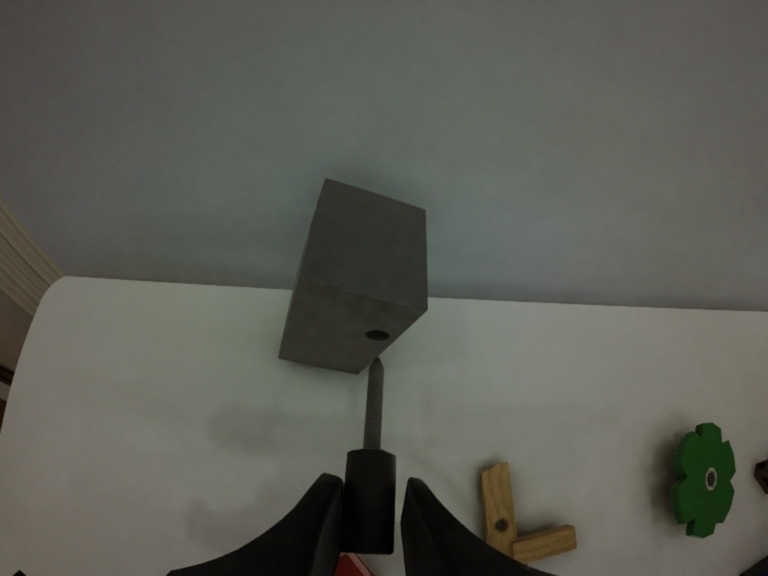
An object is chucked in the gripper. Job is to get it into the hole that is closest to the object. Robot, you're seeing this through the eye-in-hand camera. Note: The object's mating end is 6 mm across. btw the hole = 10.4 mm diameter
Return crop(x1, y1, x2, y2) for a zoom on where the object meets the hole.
crop(340, 310, 480, 450)
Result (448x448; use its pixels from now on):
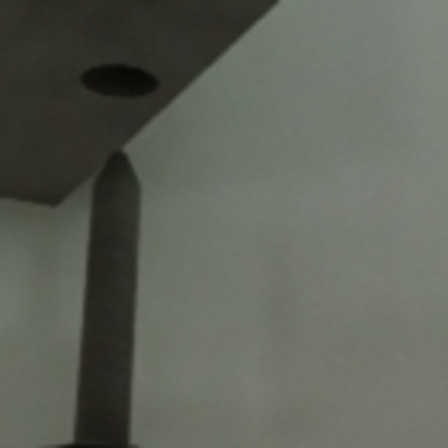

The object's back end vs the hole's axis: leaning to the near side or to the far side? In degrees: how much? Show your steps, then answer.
If it were straight, the object would be seen about 69° from end-on
It's seen about 56° from end-on
Its back end leans 69 - 56 = 13° to the near side, so its leading end points to the far side
Final answer: Near side, 13°

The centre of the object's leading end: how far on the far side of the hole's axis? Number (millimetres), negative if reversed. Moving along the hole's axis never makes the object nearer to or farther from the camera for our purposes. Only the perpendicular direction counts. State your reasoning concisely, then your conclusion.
Leading end at x=119, y=154, hole at x=119, y=81
Gap along the axis ≈ 12.2 mm
Pushed straight in, it lands at x=125, y=66
Its miss has a component of 15.5 px to the near side
Scale that way ≈ 3.2 px/mm
Offset = 15.5 / 3.2 = 4.8 mm
Final answer: -4.8

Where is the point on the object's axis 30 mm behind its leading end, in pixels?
x=105, y=378

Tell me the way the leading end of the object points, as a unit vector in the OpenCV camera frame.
[0.04, -0.69, 0.72]

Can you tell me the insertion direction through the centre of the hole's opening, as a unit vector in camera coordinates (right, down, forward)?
[0.06, -0.84, 0.54]

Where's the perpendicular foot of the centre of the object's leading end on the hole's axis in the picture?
x=113, y=167

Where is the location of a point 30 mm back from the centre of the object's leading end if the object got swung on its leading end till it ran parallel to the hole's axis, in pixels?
x=102, y=394

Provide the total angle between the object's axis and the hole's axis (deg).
14°
